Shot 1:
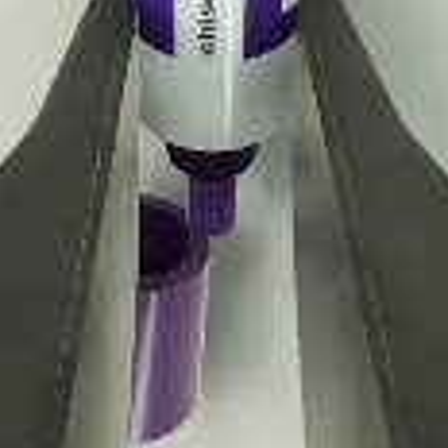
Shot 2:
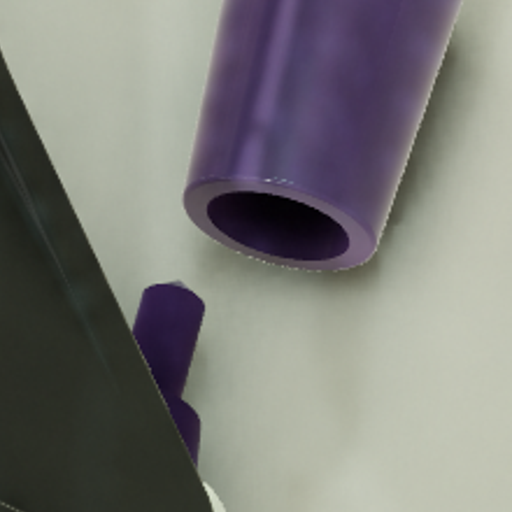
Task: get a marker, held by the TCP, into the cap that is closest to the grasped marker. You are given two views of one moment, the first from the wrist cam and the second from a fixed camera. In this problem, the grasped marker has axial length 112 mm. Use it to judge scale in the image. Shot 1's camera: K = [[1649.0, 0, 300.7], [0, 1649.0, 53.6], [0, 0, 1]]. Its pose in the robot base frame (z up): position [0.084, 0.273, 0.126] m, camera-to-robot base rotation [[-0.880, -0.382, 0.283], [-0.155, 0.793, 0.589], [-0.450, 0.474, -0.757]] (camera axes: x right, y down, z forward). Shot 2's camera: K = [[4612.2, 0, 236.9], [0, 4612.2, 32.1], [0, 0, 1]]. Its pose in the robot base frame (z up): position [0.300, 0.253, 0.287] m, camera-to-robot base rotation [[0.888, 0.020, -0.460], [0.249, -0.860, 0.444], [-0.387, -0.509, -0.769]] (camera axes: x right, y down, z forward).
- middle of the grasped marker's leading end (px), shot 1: (210, 232)
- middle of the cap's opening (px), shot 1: (139, 239)
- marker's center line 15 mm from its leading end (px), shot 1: (212, 127)
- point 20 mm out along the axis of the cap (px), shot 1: (160, 93)
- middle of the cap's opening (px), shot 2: (278, 226)
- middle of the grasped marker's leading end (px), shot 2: (179, 280)
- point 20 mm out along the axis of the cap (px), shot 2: (212, 465)
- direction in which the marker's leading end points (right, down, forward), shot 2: [0.22, -0.80, 0.55]
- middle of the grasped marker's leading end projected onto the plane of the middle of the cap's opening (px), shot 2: (194, 228)
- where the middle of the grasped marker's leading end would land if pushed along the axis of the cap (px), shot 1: (205, 263)
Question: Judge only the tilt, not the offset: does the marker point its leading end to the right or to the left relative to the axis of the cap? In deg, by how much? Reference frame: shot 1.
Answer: 6° right
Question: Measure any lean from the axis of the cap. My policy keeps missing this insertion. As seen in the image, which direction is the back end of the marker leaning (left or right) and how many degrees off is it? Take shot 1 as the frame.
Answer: Left, 6 degrees
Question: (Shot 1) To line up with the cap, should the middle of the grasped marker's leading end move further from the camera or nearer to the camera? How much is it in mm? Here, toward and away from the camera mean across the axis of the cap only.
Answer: 2.3 mm further
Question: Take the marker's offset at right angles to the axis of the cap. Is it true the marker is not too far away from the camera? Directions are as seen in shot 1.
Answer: Yes
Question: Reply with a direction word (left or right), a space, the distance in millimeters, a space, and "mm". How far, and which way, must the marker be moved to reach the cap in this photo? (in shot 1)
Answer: left 7.3 mm
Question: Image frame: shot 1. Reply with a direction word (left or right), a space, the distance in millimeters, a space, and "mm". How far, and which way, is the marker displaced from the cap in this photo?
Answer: right 7.3 mm
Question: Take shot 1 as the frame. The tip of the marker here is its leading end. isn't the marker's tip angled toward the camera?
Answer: no
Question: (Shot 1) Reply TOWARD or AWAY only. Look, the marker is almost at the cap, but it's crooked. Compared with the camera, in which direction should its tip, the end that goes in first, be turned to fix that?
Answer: TOWARD
